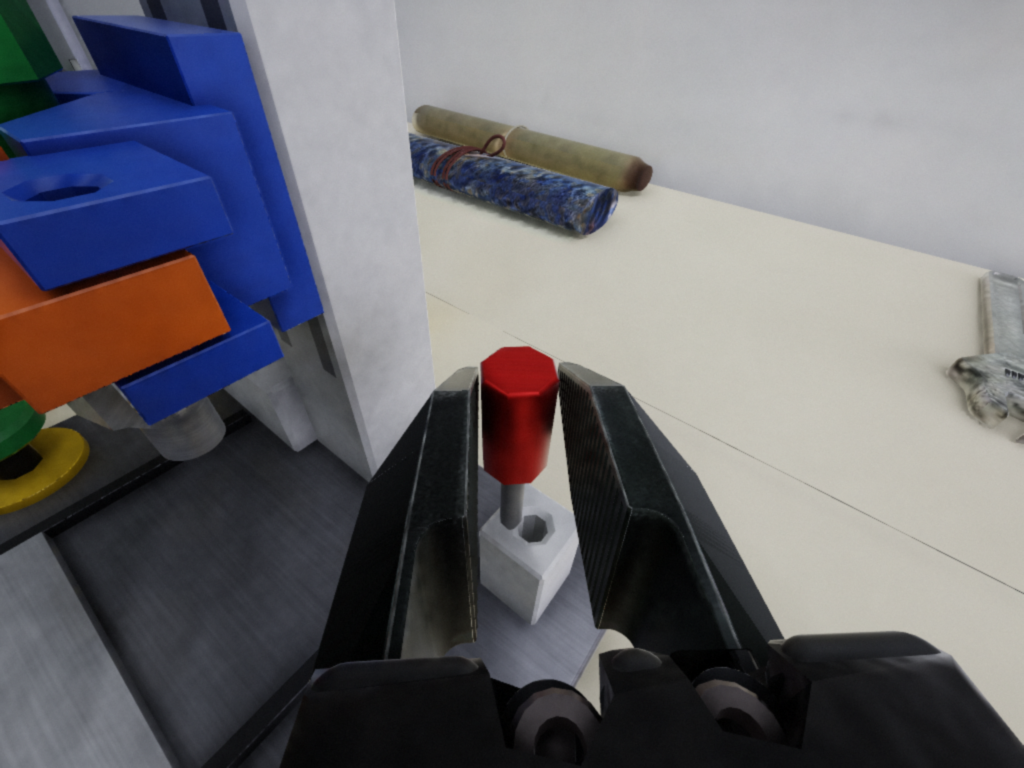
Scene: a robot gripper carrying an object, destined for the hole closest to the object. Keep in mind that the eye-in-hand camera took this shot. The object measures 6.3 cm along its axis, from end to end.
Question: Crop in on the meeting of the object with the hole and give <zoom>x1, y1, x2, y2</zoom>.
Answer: <zoom>440, 450, 590, 600</zoom>
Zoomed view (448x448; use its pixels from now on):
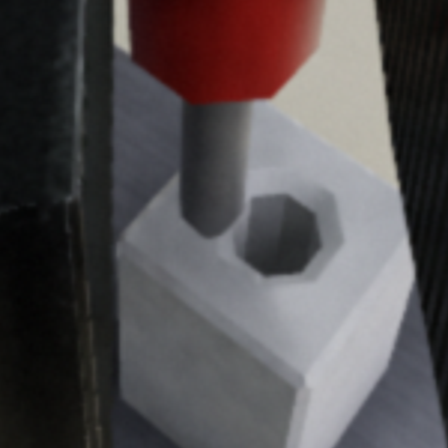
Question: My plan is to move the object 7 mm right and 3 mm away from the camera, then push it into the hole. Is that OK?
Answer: Yes. It's already straight, so go ahead.
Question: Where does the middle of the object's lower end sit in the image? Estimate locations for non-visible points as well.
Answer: (209, 227)
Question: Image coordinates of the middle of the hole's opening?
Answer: (277, 224)
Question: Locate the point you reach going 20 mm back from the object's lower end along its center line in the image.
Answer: (216, 117)
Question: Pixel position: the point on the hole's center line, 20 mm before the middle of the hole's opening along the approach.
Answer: (293, 112)
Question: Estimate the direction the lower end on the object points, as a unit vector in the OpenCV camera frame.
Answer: [-0.03, 0.72, 0.69]
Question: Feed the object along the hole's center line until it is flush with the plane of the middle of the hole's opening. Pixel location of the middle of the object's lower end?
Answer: (208, 242)
